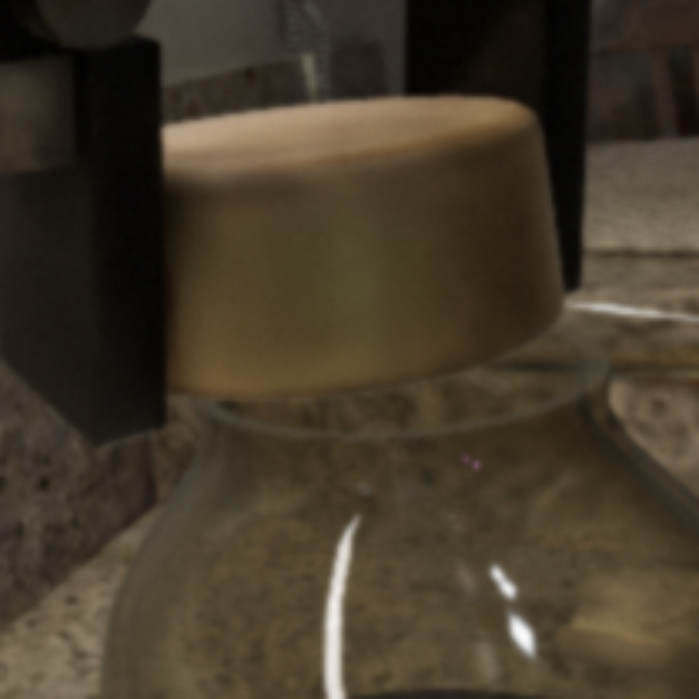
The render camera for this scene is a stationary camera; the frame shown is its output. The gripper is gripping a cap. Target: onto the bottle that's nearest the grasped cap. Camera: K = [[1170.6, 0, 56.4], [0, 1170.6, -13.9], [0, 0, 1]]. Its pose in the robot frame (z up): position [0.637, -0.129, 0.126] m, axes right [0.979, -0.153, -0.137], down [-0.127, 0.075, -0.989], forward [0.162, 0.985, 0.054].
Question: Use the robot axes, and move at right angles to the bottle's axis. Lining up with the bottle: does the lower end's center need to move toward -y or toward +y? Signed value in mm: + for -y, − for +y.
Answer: 7
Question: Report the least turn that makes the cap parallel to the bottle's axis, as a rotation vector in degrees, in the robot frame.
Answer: [-2, 0, 0]
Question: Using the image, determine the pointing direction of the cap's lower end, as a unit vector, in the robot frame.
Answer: [0.00, 0.03, -1.00]
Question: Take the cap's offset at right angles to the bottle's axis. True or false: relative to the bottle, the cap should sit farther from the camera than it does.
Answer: False
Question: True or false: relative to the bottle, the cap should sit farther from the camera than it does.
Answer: False
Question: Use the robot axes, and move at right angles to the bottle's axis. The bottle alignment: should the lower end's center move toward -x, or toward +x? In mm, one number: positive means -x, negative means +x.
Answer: -4
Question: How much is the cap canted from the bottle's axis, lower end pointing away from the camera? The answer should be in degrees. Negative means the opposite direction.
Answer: 1
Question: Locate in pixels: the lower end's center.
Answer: (315, 325)
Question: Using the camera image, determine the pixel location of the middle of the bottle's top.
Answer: (389, 365)
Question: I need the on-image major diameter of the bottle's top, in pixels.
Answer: 424 px
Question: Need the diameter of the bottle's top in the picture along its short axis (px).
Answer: 124 px
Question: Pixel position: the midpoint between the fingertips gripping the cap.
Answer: (301, 354)
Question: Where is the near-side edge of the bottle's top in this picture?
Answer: (407, 437)
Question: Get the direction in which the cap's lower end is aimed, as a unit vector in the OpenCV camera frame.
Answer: [0.13, 0.99, -0.03]
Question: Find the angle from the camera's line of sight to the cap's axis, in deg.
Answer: 74 degrees
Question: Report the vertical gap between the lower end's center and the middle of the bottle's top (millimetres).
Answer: 3 mm
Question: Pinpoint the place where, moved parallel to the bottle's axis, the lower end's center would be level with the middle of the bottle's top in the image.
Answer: (320, 356)
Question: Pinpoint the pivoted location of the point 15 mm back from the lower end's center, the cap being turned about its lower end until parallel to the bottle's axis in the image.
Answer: (295, 184)
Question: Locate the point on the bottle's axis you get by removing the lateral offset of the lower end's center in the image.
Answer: (384, 332)
